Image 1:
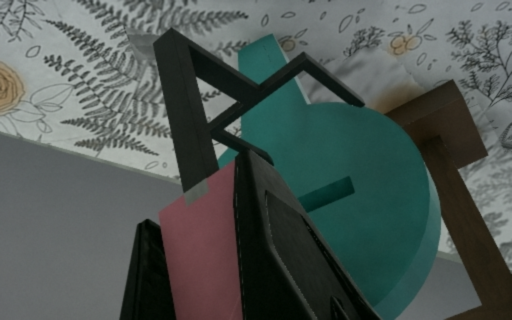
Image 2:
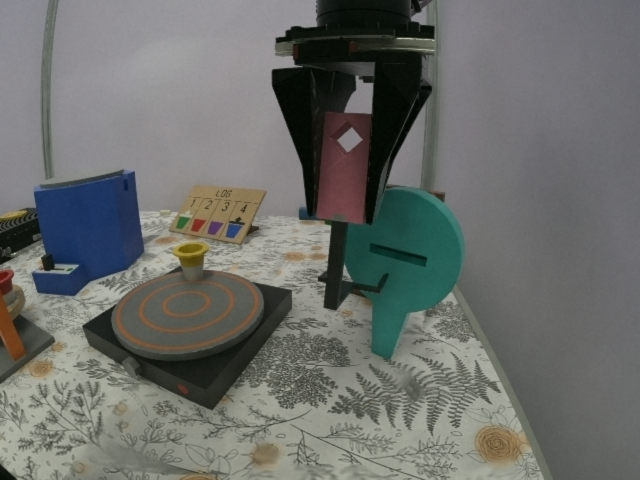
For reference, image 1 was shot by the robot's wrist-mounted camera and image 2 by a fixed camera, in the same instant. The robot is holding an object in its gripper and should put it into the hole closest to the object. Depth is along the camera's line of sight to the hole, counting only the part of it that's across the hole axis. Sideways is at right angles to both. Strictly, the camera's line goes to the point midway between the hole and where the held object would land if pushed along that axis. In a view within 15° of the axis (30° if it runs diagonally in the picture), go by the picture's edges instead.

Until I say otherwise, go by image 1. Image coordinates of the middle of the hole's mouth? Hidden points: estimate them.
[294, 208]
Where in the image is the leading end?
[314, 134]
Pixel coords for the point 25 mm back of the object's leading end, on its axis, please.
[275, 110]
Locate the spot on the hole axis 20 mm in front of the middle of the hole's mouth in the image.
[273, 184]
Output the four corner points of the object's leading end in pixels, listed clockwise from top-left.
[268, 161], [362, 98], [365, 105], [271, 168]
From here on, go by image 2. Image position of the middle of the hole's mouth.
[397, 254]
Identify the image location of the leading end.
[361, 270]
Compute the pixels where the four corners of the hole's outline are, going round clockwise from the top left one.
[370, 242], [427, 257], [425, 267], [369, 252]
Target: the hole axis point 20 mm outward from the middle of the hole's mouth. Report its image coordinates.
[388, 262]
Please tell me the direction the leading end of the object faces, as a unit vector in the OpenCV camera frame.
[0.35, -0.17, 0.92]
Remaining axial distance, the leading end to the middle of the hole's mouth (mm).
22 mm
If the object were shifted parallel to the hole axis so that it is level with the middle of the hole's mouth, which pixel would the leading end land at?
[372, 261]
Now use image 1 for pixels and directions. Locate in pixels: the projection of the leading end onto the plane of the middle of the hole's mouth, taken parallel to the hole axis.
[335, 164]
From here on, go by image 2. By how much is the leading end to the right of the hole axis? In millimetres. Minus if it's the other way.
-22
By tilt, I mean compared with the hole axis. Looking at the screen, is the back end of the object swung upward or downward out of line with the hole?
upward
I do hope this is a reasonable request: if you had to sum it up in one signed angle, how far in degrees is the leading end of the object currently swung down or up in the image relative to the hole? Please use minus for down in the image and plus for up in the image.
-7°
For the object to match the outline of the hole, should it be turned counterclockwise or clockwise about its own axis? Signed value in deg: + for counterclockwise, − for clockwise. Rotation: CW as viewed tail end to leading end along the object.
-1
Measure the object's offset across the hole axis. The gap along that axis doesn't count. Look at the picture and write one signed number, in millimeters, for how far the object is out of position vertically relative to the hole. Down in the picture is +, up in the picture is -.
+11 mm
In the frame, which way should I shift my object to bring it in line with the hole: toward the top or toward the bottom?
top
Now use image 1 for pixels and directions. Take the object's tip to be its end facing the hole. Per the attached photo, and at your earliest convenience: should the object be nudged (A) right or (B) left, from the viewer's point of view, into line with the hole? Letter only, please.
B
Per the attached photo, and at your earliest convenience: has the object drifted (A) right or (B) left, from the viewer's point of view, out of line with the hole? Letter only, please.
A
